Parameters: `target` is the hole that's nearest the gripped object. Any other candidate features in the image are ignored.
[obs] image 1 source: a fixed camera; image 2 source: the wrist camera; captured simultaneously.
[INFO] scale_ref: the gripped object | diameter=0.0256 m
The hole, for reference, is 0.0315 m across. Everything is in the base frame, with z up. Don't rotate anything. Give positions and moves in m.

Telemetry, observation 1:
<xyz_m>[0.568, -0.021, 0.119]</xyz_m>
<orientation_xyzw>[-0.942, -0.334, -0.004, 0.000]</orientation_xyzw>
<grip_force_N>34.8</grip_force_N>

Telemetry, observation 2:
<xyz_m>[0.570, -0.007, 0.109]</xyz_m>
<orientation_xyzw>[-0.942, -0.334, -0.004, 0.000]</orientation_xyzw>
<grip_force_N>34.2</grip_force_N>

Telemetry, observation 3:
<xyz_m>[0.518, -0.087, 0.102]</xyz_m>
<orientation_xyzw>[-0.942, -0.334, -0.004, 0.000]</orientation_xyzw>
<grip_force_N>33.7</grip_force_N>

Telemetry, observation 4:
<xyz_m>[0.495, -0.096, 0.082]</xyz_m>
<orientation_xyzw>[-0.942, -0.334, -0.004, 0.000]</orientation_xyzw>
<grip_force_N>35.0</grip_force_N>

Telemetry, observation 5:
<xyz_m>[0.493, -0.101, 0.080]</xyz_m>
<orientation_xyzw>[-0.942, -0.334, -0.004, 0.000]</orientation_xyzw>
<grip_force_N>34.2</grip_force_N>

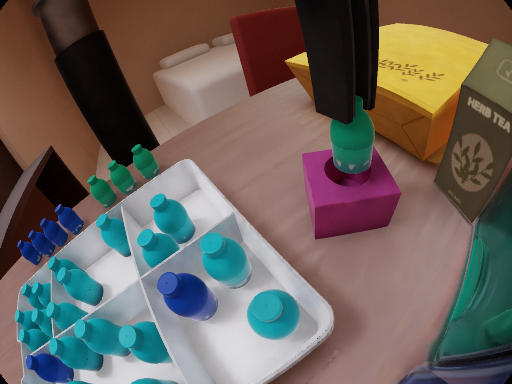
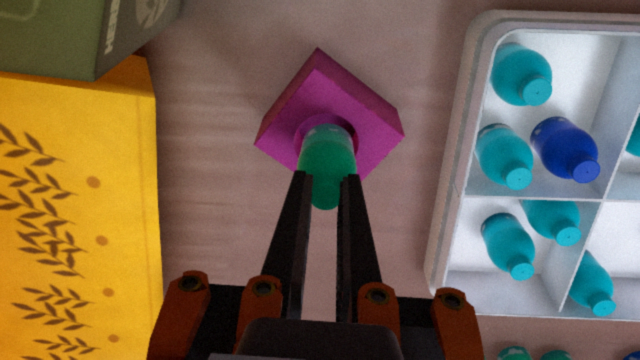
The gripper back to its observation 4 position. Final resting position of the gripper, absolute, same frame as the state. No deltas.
[0.495, -0.096, 0.082]

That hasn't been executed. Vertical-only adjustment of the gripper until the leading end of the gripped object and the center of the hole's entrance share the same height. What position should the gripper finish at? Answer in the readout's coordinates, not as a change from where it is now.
[0.493, -0.101, 0.072]

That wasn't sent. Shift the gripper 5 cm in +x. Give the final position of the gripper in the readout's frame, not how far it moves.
[0.543, -0.101, 0.080]
